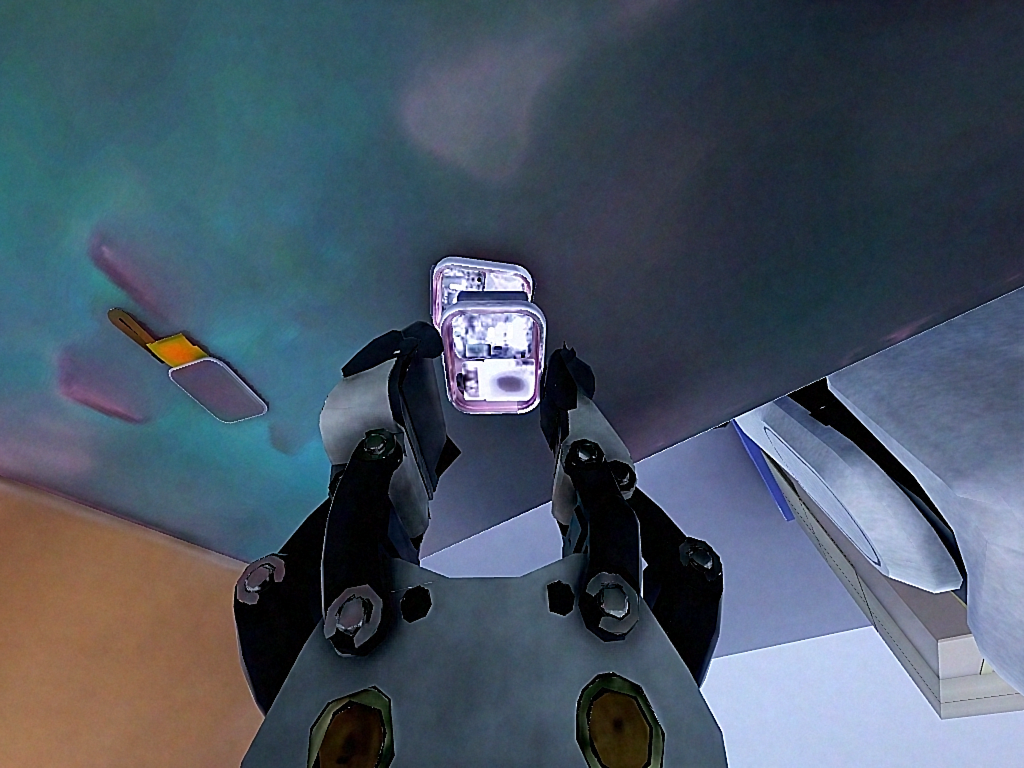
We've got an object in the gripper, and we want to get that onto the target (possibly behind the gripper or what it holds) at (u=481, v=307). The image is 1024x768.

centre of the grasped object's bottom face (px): [494, 351]
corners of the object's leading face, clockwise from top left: [446, 290], [538, 289], [534, 400], [458, 401]
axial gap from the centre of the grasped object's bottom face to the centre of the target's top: 30.9 mm
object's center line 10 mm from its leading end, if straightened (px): [494, 365]
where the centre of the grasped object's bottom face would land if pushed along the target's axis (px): [495, 316]
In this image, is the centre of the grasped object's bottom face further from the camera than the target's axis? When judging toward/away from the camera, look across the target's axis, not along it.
yes
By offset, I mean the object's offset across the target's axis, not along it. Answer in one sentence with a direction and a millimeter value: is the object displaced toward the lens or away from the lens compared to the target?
It is displaced 3.8 mm away from the lens.
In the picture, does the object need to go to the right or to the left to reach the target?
It needs to go to the left.
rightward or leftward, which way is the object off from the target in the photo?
rightward
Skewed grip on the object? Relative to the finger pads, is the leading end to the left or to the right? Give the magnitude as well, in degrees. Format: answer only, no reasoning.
right, 1 deg
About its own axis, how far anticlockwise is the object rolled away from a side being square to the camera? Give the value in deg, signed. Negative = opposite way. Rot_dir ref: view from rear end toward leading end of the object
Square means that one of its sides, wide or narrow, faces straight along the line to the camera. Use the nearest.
+5
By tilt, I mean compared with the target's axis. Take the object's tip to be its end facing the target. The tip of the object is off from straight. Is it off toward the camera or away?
away
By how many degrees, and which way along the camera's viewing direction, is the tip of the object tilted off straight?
5° away from the camera
